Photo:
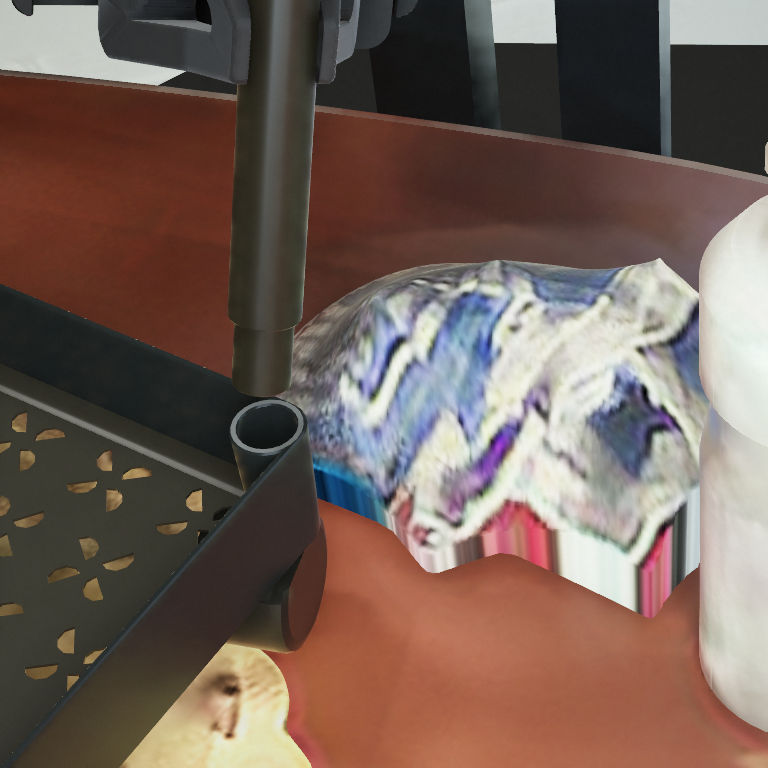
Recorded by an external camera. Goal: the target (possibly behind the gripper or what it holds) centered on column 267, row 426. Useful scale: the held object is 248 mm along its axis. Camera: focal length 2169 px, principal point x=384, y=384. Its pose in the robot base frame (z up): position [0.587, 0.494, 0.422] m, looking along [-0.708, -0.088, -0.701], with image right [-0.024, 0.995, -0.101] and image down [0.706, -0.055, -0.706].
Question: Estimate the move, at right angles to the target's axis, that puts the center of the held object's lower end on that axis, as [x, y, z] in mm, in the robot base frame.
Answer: [0.2, -0.5, 0.0]

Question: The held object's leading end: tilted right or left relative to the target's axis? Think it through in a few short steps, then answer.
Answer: Leading end at x=261, y=384
50 mm back along its center line: x=271, y=179
If it were straight, that would be at x=227, y=217
The difference has a component of 51.3 px right
At about 4.66 px/mm, that's 51.3 / 4.66 = 11.0 mm
Its top leans asin(11.0 / 50) = 13° that way, so its leading end points left
Answer: Left

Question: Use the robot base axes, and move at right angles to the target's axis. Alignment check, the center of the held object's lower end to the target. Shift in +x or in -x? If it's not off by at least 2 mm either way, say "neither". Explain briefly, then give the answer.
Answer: Move right ≈ -0.5 mm, along [-0.20, 0.98, 0.00]
Move away from the camera ≈ -0.1 mm, along [-0.98, -0.20, 0.00]
x: -0.5 × -0.2 + -0.1 × -0.98 = 0.2 mm
Answer: neither

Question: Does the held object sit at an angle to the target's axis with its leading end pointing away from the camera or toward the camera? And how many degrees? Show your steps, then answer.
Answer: If it were straight, the held object would be seen about 46° from end-on
It's seen about 64° from end-on
Its top leans 64 - 46 = 18° away from the camera, so its leading end points toward the camera
Answer: Toward, 18 degrees

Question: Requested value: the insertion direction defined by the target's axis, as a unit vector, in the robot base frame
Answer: [0.00, 0.00, -1.00]

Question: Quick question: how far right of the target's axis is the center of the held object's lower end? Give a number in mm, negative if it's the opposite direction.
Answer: 0.5
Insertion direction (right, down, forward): [0.10, 0.71, 0.70]
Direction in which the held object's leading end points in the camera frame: [-0.07, 0.90, 0.44]
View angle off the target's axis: 45 degrees
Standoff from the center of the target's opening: 13.4 mm
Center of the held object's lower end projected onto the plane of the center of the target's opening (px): x=269, y=425
